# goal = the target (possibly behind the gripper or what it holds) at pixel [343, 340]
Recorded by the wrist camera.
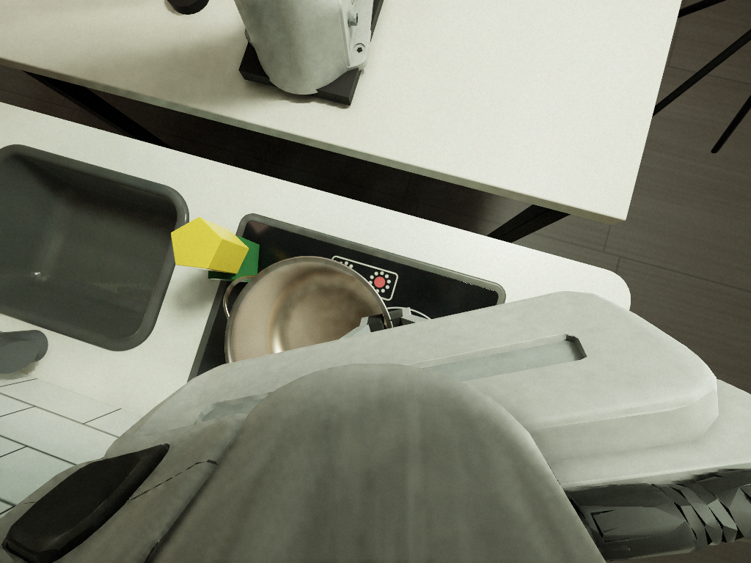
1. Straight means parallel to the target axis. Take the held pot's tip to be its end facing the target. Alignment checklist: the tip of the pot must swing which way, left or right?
left
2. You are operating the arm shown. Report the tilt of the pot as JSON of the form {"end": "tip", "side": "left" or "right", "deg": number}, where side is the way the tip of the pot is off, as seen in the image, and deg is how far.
{"end": "tip", "side": "right", "deg": 7}
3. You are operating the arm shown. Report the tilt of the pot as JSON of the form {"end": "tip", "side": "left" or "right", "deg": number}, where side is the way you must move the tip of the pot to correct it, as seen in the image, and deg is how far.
{"end": "tip", "side": "left", "deg": 7}
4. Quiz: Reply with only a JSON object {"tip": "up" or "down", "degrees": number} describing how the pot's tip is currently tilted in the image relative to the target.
{"tip": "up", "degrees": 2}
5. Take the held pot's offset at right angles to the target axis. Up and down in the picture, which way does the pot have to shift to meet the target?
Down
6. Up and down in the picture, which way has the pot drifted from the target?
Up
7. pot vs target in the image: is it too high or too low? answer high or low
high
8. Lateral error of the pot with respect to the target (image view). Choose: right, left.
Left
